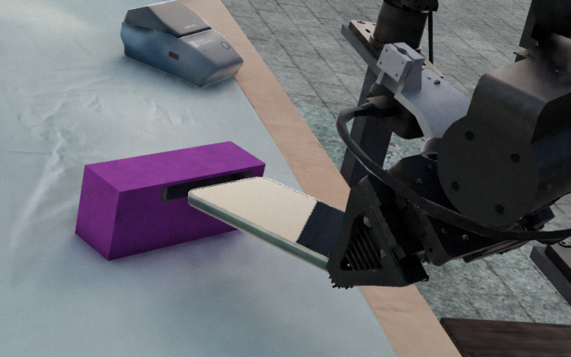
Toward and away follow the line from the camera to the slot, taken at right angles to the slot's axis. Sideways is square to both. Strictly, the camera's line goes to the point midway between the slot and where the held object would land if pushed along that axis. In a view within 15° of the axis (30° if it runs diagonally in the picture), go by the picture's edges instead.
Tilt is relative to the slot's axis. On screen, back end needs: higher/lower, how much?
Lower, 7°

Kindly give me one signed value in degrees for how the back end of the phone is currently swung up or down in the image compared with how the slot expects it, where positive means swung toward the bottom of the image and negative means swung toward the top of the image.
-7°

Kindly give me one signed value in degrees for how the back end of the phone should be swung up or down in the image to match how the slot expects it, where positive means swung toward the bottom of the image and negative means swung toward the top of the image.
+7°

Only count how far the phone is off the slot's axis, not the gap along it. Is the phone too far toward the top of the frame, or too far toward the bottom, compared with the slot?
Too far toward the top

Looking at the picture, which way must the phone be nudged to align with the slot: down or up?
Down

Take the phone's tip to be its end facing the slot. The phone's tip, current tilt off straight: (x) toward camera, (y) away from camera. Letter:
y

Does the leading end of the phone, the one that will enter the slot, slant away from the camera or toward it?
away

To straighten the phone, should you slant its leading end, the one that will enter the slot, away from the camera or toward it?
toward
